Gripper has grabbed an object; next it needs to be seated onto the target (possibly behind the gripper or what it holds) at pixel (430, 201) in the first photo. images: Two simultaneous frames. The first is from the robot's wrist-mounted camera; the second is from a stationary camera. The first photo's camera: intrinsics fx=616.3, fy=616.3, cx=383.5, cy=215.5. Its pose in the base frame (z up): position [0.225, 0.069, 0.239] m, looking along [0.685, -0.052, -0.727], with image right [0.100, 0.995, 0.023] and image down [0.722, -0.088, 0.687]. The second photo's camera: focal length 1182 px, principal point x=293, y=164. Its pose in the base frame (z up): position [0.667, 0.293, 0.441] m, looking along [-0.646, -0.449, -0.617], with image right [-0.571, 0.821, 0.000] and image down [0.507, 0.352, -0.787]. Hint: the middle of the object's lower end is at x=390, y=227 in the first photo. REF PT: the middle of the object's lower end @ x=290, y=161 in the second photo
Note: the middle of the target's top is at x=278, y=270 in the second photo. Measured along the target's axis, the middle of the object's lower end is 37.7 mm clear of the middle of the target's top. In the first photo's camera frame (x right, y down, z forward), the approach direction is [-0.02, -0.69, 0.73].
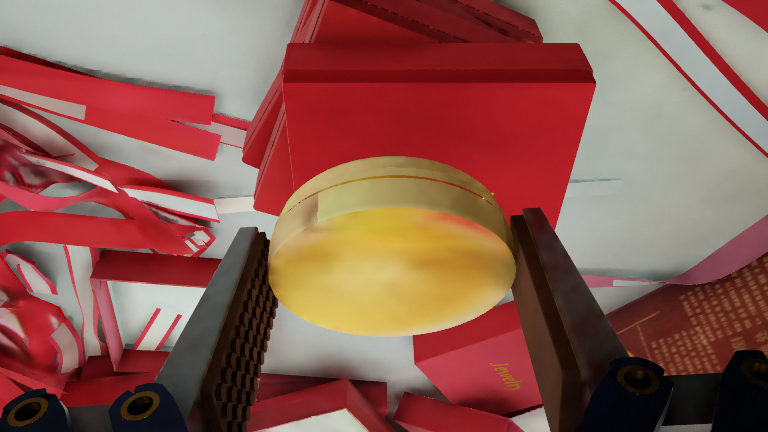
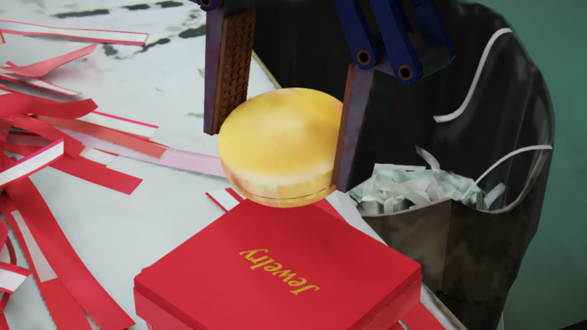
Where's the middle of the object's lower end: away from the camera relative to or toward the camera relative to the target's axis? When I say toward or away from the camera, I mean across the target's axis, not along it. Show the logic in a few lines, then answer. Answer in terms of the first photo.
The first photo: leading end at x=390, y=227, target at x=430, y=201
The second photo: leading end at x=290, y=161, target at x=278, y=270
Let g be the gap along the axis, d the offset away from the first photo's camera, and s the offset to the right in the first photo
s ≈ -12.1 mm
In the first photo it looks 5.4 mm out along the axis: 0.67 g + 0.74 d + 0.03 s = 5.4
In the second photo it looks 47.0 mm out along the axis: 0.73 g - 0.55 d - 0.4 s = 47.0
Solving: g = 37.8 mm, d = -26.5 mm
Answer: toward
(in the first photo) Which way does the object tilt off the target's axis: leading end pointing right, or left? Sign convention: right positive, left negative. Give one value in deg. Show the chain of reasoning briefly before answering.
Leading end at x=390, y=227
10 mm back along its center line: x=391, y=259
If it were straight, that would be at x=391, y=255
The difference has a component of 0.7 px left
At about 4.05 px/mm, that's 0.7 / 4.05 = 0.2 mm
Its rear end leans asin(0.2 / 10) = 1° that way, so its leading end points right
Answer: 1
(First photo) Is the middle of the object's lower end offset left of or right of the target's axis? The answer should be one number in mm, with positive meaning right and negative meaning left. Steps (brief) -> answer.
Leading end at x=390, y=227, target at x=430, y=201
Gap along the axis ≈ 37.7 mm
Pushed straight on, it lands at x=386, y=139
Its miss has a component of 38.5 px left
Scale that way ≈ 3.17 px/mm
Offset = 38.5 / 3.17 = 12.1 mm
Answer: -12.1
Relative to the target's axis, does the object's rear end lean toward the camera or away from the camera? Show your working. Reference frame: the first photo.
If it were straight, the object would be seen about 44° from end-on
It's seen about 54° from end-on
Its rear end leans 54 - 44 = 10° away from the camera, so its leading end points toward the camera
Answer: away
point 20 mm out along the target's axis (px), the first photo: x=435, y=245
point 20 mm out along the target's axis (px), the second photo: x=278, y=236
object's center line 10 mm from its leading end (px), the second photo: x=288, y=145
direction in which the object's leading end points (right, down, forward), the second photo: [0.11, 0.70, 0.71]
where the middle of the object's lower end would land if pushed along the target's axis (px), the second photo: x=291, y=227
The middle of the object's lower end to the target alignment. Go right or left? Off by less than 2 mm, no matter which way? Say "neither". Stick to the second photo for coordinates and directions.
left
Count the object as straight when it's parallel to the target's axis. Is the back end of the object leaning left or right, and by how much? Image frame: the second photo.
Left, 6°
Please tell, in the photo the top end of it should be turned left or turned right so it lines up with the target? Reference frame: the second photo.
right
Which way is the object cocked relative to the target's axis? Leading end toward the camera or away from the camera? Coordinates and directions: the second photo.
away
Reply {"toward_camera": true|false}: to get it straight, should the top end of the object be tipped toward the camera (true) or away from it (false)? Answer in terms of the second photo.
{"toward_camera": false}
